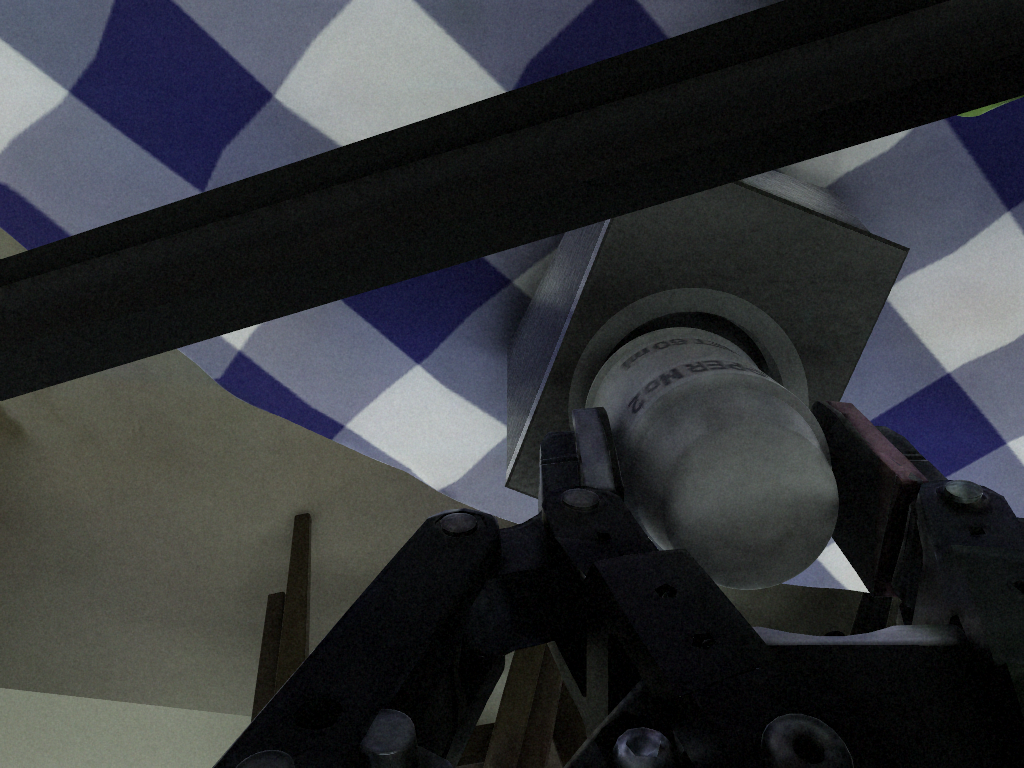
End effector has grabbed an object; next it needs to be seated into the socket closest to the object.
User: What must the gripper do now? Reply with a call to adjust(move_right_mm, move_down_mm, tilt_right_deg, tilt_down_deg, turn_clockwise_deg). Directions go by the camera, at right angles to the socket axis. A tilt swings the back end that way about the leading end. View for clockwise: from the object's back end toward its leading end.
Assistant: adjust(2.8, -2.8, 0, 0, 0)
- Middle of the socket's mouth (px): (687, 407)
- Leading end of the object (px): (677, 419)
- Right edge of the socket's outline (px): (785, 408)
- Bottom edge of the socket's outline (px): (684, 500)
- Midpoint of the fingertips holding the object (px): (703, 443)
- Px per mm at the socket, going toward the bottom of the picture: 4.0
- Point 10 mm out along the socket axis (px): (695, 416)
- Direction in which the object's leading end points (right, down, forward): [0.02, -0.17, 0.99]
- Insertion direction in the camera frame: [0.03, -0.16, 0.99]
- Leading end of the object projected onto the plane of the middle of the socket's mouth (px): (676, 418)
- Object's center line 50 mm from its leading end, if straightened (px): (723, 475)
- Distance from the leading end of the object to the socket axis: 4 mm
